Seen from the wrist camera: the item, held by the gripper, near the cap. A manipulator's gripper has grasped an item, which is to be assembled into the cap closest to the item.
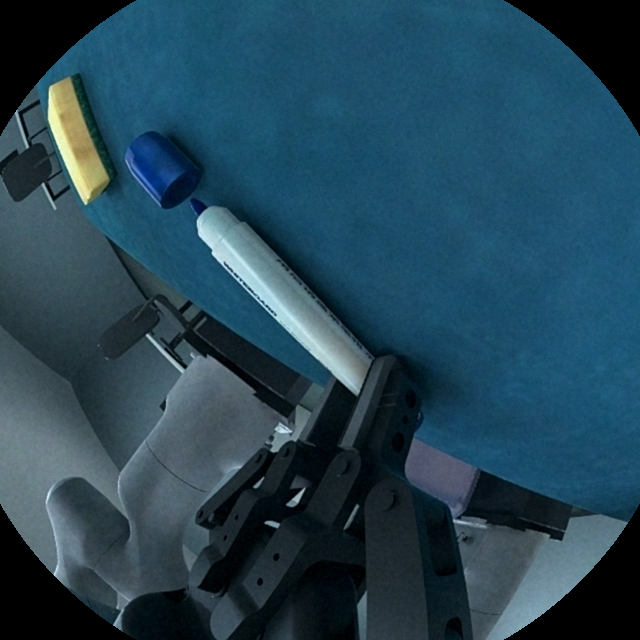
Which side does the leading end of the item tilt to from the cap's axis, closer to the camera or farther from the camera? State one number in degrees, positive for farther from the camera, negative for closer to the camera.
1
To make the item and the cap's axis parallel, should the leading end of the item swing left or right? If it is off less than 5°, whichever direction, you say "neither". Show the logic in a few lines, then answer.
Leading end at [191, 199]
50 mm back along its center line: [288, 300]
If it were straight, that would be at [287, 300]
The difference has a component of 0.9 px right
At about 2.9 px/mm, that's 0.9 / 2.9 = 0.3 mm
Its rear end leans asin(0.3 / 50) = 0° that way
=> neither
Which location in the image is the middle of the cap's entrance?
[181, 190]
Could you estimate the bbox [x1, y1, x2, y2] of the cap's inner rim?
[166, 175, 196, 204]
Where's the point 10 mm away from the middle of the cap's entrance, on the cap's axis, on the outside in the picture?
[198, 207]
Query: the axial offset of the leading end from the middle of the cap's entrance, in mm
7.1
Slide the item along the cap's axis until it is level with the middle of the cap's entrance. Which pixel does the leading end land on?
[180, 187]
